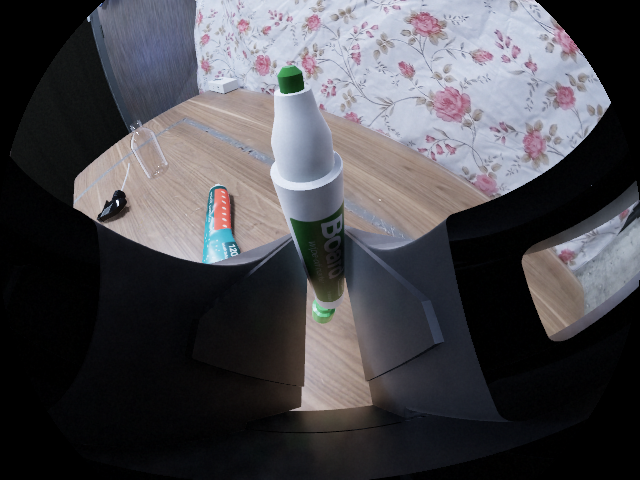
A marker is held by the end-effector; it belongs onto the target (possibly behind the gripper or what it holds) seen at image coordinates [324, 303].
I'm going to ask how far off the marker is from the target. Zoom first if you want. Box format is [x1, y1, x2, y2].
[270, 250, 370, 350]
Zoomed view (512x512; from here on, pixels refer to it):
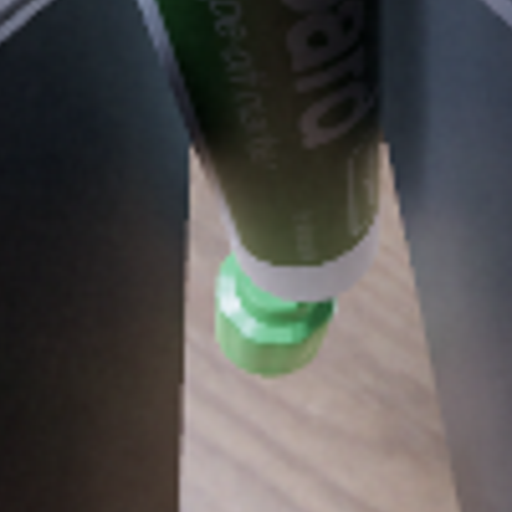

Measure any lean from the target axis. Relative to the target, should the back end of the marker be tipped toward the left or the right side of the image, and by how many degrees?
Toward the right side, 8 degrees

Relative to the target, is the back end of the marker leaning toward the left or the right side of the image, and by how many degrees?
Toward the left side, 8 degrees
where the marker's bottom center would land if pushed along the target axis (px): (294, 282)
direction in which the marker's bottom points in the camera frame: [0.10, 0.55, 0.83]
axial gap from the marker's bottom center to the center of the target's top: 20.5 mm

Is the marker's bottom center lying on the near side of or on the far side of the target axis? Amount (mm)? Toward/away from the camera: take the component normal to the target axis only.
0.8 mm to the near side
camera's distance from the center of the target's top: 15.2 cm
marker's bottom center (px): (306, 233)
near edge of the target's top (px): (272, 311)
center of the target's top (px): (280, 273)
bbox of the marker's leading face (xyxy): [232, 165, 380, 304]
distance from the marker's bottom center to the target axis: 2.3 mm
